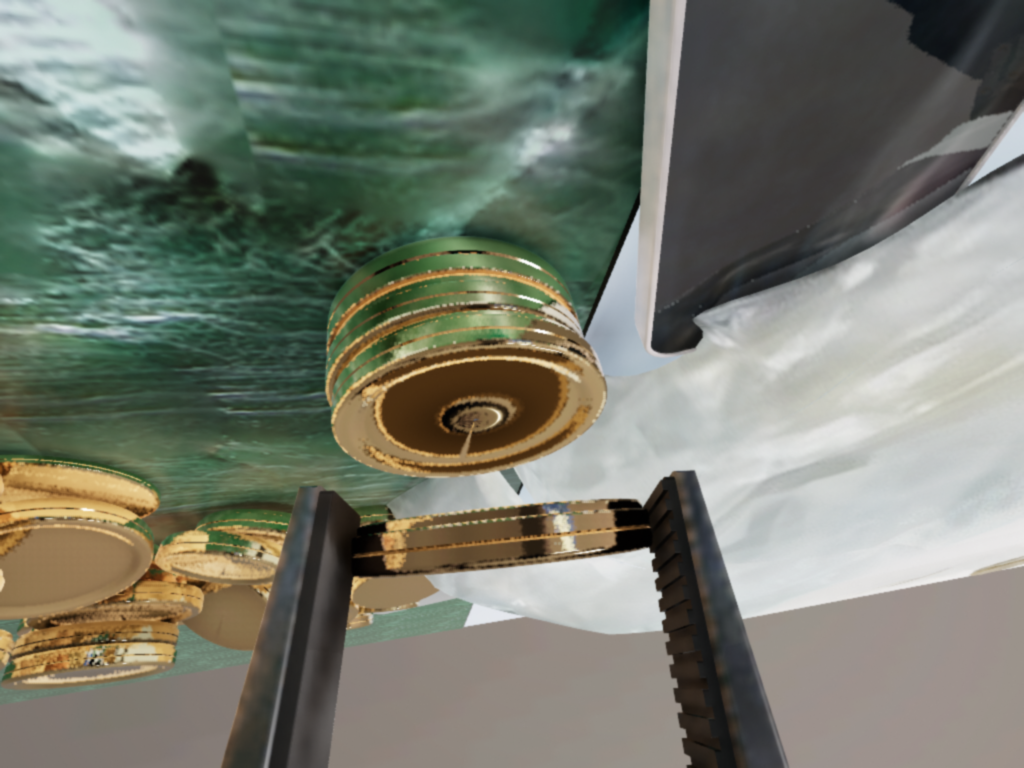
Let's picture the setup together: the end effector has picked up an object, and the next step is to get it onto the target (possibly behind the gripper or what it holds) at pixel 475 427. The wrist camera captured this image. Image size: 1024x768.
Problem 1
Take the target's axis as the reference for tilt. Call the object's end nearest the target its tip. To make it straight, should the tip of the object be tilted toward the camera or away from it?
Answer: The tip should be tilted 13° away from the camera.
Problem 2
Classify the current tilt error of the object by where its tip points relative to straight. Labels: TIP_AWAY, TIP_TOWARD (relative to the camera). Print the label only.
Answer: TIP_TOWARD
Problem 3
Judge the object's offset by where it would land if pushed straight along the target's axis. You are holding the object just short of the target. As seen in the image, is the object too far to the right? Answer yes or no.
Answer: Yes
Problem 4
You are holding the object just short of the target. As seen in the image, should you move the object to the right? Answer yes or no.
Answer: No
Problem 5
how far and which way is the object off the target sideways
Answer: 3.1 mm right
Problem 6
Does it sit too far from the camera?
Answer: Yes.
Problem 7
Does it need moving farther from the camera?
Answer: No.
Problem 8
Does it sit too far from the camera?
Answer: Yes.
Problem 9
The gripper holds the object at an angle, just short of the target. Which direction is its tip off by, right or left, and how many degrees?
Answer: Right, 4 degrees
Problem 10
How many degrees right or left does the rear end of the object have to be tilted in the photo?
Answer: 4° right.
